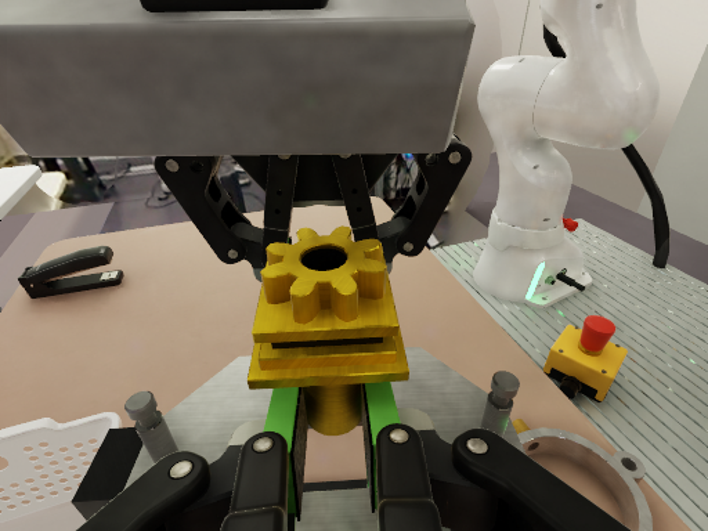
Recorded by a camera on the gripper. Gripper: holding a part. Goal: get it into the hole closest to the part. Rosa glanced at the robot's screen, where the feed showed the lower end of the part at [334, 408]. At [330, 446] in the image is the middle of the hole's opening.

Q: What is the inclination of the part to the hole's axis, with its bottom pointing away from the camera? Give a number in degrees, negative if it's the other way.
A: 3
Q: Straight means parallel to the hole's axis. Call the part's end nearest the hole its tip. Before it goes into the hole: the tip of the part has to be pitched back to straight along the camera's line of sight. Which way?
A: Toward the lens
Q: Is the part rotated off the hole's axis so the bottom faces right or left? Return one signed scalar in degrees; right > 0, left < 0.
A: 0
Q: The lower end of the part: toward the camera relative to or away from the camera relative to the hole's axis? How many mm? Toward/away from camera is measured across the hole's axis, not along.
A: Toward, 6.6 mm
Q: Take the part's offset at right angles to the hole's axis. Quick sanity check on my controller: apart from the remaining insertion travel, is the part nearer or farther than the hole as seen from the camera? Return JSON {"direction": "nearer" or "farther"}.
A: {"direction": "nearer"}
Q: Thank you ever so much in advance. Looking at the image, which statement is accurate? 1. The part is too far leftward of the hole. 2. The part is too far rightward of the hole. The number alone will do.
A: 2
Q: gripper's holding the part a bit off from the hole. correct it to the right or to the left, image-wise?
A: to the left
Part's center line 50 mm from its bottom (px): [327, 306]
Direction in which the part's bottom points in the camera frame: [0.01, 0.81, 0.58]
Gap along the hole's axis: 34.1 mm
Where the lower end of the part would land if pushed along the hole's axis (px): [338, 460]
